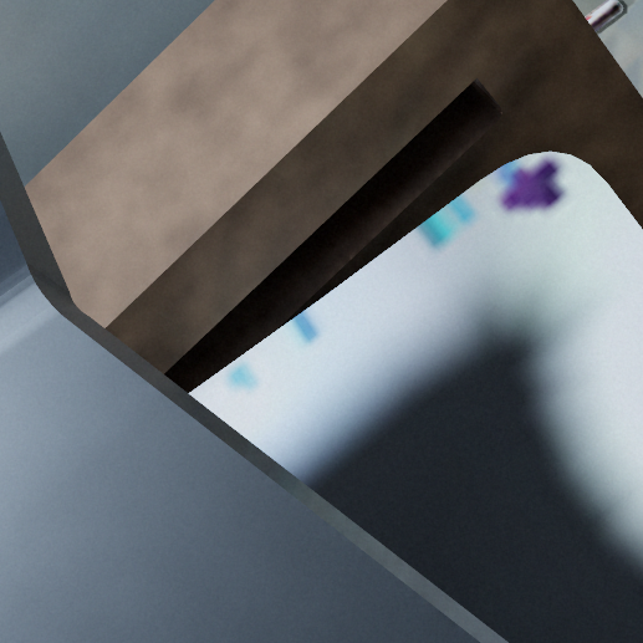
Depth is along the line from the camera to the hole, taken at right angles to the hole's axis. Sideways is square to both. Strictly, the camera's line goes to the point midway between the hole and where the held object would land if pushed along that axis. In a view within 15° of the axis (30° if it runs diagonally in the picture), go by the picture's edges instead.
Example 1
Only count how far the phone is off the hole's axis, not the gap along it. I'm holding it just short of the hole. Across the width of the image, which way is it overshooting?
To the right.
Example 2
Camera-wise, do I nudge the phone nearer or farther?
nearer
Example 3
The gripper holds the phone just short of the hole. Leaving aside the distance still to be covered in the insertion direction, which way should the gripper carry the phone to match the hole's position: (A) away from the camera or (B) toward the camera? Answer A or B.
B
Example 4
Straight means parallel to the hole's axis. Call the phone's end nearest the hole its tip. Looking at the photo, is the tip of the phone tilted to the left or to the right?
To the right.
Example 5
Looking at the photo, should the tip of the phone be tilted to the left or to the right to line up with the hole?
To the left.
